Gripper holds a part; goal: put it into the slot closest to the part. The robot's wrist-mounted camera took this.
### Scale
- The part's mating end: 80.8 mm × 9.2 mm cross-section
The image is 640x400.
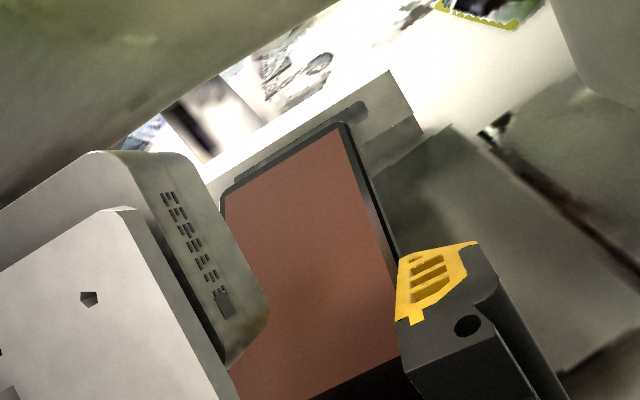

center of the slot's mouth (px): [300, 148]
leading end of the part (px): [282, 160]
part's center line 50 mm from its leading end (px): [293, 221]
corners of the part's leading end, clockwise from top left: [222, 189], [337, 118], [345, 130], [232, 199]
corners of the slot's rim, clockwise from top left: [231, 179], [361, 98], [371, 115], [243, 193]
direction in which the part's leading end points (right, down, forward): [-0.16, -0.62, 0.77]
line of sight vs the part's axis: 35°
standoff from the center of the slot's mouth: 1.5 mm
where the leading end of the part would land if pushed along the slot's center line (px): [282, 159]
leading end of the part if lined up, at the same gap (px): [300, 149]

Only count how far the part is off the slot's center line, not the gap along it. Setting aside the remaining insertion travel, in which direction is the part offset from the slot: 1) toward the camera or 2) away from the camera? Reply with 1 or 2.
2

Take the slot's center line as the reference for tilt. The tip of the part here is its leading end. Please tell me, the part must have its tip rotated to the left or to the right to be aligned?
To the right.

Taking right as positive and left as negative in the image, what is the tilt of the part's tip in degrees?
-6°

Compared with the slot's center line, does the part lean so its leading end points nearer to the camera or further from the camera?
nearer

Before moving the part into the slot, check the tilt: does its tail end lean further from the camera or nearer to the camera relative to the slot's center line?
further
